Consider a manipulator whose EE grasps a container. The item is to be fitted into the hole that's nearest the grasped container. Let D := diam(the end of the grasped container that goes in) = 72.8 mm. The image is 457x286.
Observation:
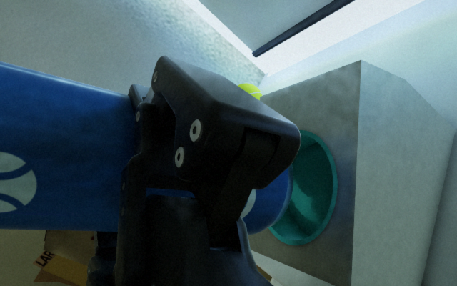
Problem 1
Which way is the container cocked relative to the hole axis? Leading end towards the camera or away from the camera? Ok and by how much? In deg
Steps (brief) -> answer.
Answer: Leading end at [263, 182]
50 mm back along its center line: [201, 174]
If it were straight, that would be at [200, 175]
The difference has a component of 1.7 px towards the camera
At about 0.64 px/mm, that's 1.7 / 0.64 = 2.7 mm
Its rear end leans asin(2.7 / 50) = 3° that way, so its leading end points away from the camera
Answer: 3 deg away
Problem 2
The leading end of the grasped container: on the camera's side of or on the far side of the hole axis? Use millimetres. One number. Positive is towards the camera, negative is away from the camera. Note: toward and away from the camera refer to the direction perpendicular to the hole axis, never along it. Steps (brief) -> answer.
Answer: Leading end at [263, 182], hole at [291, 185]
Gap along the axis ≈ 23.3 mm
Pushed straight in, it lands at [288, 186]
Its miss has a component of 3.2 px away from the camera
Scale that way ≈ 0.89 px/mm
Offset = 3.2 / 0.89 = 3.6 mm
Answer: -3.6
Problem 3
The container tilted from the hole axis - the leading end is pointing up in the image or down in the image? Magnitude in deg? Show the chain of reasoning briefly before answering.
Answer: Leading end at [263, 182]
50 mm back along its center line: [201, 174]
If it were straight, that would be at [200, 175]
The difference has a component of 1.0 px up in the image
At about 1.59 px/mm, that's 1.0 / 1.59 = 0.6 mm
Its rear end leans asin(0.6 / 50) = 1° that way, so its leading end points down in the image
Answer: 1 deg down
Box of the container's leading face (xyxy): [238, 140, 295, 228]
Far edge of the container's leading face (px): [239, 179]
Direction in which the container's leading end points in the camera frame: [0.84, 0.18, 0.52]
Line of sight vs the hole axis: 49 deg
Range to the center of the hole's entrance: 22.9 cm
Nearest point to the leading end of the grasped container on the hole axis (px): [266, 182]
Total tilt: 3 deg
